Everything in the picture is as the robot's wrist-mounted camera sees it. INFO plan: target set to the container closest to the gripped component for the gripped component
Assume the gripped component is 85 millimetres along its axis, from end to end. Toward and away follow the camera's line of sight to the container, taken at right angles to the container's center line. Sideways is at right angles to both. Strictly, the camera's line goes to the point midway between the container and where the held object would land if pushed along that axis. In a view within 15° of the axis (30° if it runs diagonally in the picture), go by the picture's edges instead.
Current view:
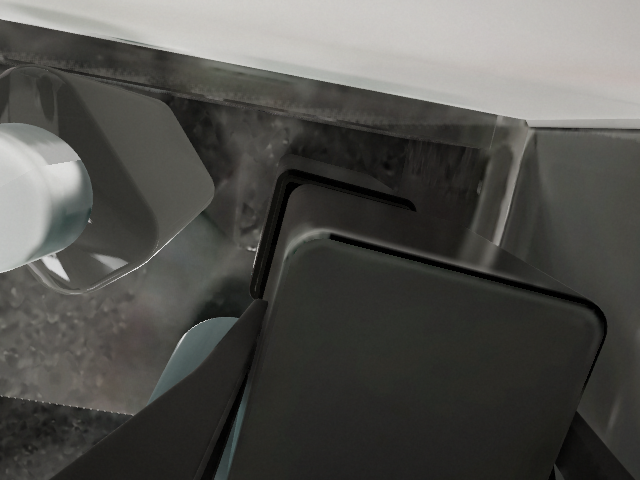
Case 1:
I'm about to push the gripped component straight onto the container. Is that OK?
Not yet. Shift the gripped component 5.0 mm left and 2.5 mm toward the camera. Then guide it straight on.
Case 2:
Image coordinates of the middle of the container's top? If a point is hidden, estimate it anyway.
(333, 257)
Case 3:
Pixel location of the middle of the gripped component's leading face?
(360, 290)
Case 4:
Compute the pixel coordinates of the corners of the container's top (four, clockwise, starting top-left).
(286, 174), (416, 210), (377, 332), (252, 302)
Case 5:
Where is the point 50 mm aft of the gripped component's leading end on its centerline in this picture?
(383, 346)
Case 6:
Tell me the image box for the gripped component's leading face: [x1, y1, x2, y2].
[248, 179, 474, 389]
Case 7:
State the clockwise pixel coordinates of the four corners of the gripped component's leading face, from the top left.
(293, 179), (474, 227), (420, 389), (248, 350)
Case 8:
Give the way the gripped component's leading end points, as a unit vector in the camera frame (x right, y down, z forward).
[-0.05, -0.21, 0.98]
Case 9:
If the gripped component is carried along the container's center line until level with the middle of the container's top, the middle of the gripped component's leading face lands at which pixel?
(345, 257)
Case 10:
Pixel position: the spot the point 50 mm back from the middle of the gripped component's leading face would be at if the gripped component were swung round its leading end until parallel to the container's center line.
(386, 348)
